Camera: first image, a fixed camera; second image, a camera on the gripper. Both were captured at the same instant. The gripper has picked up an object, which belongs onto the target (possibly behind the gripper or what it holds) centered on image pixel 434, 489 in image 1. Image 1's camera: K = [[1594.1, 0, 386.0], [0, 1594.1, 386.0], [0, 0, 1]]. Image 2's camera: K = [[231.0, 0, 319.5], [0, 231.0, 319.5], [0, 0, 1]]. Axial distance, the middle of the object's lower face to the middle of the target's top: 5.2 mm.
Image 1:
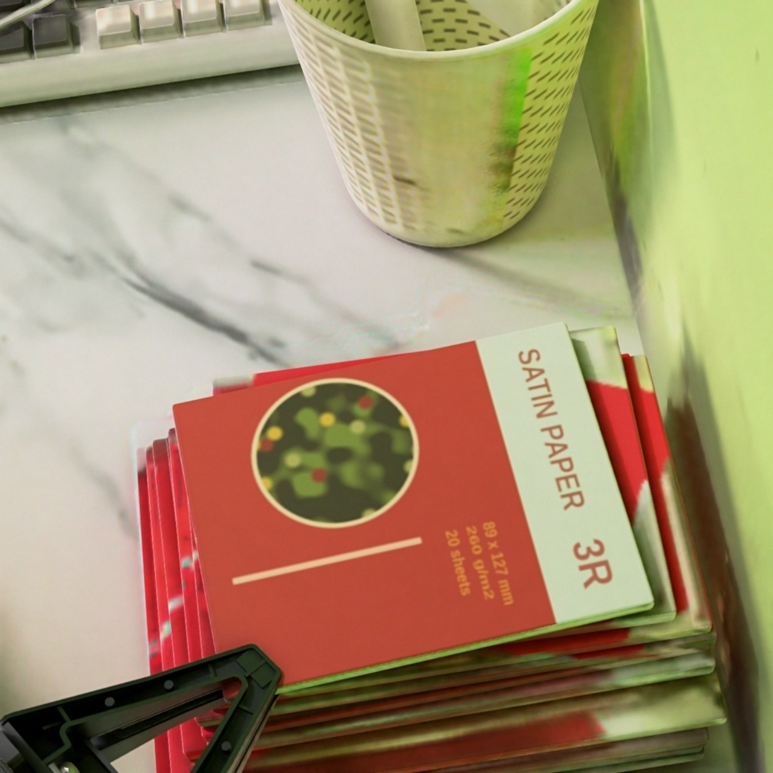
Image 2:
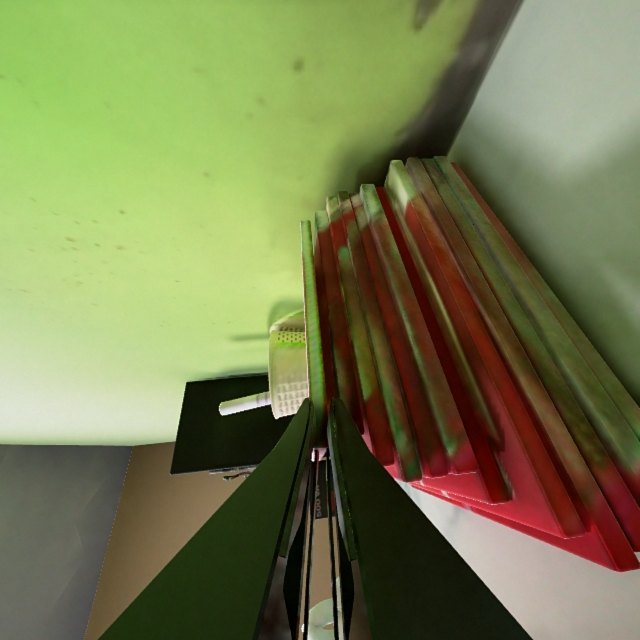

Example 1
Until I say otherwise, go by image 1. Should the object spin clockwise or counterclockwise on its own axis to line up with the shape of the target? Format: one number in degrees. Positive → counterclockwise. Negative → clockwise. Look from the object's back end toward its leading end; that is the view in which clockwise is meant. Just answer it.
-6
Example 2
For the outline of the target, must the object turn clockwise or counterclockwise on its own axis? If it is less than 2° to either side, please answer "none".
Clockwise
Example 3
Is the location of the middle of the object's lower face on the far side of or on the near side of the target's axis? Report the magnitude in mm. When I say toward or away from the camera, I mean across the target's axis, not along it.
Near side, 7.6 mm
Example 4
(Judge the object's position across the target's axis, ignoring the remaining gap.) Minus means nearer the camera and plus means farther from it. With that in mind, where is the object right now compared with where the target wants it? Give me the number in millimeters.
-7.6 mm
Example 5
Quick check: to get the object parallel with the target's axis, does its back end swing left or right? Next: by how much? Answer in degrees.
Left, 1°
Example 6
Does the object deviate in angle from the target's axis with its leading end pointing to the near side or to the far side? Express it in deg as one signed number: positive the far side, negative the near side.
0
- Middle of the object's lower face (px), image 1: (404, 507)
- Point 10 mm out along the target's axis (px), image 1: (433, 477)
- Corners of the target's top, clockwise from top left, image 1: (210, 377), (615, 322), (678, 613), (234, 674)
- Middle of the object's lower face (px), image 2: (315, 344)
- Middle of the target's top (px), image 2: (321, 334)
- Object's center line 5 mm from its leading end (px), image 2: (308, 344)
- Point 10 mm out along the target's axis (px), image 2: (308, 335)
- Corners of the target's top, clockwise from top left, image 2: (314, 209), (344, 437), (327, 440), (312, 296)
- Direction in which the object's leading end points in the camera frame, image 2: [1.00, -0.05, 0.07]
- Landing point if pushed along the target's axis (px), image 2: (323, 343)
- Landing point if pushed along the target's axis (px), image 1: (405, 513)
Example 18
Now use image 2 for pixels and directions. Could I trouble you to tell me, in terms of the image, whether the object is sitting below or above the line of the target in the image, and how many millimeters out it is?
Below, 6.8 mm
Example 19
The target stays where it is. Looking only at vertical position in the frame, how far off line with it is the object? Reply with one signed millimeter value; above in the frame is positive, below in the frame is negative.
-6.8 mm
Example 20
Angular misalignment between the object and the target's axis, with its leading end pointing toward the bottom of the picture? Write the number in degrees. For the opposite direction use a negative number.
+1
